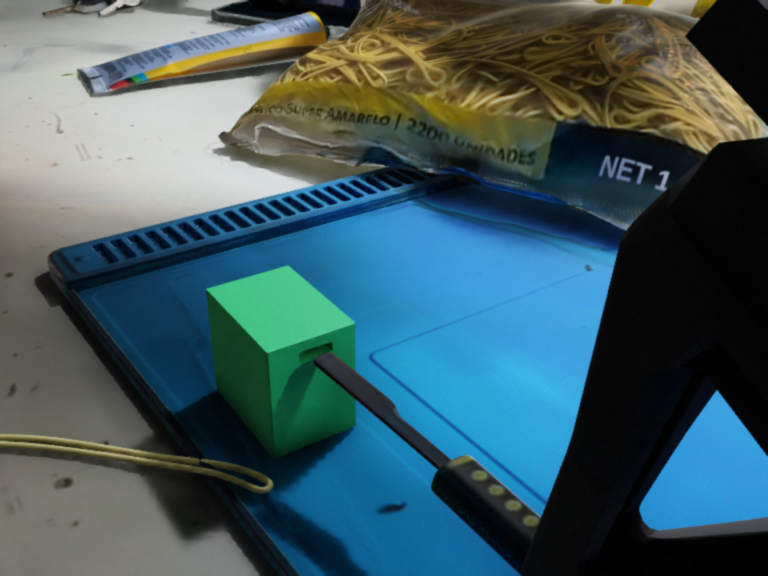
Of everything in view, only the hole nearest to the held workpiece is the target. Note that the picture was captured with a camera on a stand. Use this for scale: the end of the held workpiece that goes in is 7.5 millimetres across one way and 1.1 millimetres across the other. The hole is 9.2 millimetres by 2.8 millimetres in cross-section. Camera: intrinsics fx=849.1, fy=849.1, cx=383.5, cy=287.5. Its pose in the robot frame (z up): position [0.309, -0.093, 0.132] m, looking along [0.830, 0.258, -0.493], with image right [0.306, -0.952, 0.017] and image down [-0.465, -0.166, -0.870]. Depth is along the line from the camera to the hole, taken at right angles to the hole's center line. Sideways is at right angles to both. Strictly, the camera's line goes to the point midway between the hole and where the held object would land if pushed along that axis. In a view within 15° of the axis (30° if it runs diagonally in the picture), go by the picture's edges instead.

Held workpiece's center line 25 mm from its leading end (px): (388, 416)
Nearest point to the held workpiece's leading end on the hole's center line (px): (320, 356)
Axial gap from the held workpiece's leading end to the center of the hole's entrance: 2 mm
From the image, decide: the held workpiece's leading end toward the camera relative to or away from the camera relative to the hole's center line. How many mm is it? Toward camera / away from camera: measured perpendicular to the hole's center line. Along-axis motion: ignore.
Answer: 0 mm
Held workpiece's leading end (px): (320, 355)
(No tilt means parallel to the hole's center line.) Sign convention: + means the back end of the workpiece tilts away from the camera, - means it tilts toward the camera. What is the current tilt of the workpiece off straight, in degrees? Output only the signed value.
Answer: +9.7
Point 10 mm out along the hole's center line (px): (337, 372)
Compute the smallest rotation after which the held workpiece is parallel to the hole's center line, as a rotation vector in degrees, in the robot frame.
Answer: [-6, 4, -7]
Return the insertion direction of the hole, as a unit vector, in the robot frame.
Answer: [0.62, 0.78, 0.00]
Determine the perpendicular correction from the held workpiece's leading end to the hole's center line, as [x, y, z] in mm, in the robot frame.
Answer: [0.1, -0.1, -0.4]
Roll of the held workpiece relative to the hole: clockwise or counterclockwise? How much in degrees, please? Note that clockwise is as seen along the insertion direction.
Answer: 10.7° clockwise
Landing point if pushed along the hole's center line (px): (315, 350)
